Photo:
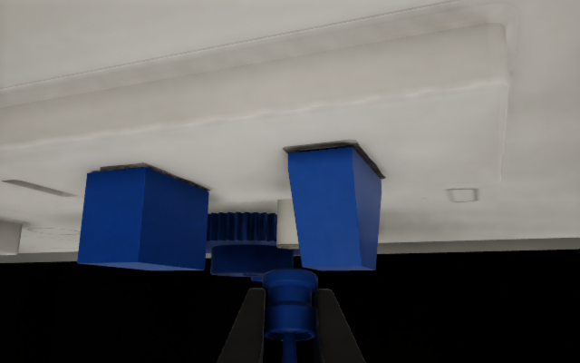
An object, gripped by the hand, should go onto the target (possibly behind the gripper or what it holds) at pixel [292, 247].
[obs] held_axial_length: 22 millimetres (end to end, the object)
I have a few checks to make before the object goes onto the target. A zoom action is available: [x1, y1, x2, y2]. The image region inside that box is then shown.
[210, 173, 400, 363]
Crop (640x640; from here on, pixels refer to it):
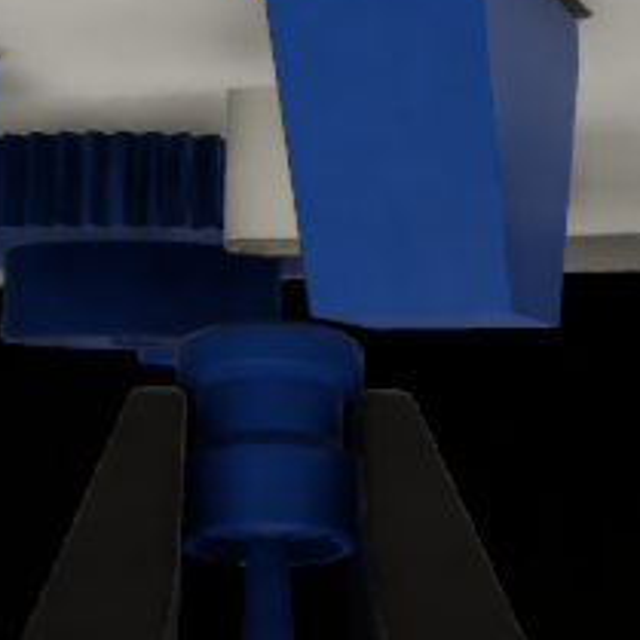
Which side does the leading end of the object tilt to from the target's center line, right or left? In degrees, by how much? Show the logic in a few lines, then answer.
Leading end at x=269, y=348
20 mm back along its center line: x=267, y=618
If it were straight, that would be at x=265, y=621
The difference has a component of 1.2 px right
At about 13.67 px/mm, that's 1.2 / 13.67 = 0.1 mm
Its tail end leans asin(0.1 / 20) = 0° that way
=> 0°
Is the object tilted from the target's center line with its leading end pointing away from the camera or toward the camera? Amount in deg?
15° away
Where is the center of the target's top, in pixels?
x=277, y=251
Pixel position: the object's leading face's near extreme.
x=269, y=317
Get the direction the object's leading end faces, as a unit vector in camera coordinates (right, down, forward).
[0.01, -0.87, 0.48]
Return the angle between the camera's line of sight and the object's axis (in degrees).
72
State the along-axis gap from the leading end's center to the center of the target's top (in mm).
7.4
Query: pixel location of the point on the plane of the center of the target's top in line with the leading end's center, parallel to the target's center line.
x=271, y=253
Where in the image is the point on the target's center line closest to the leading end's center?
x=276, y=347
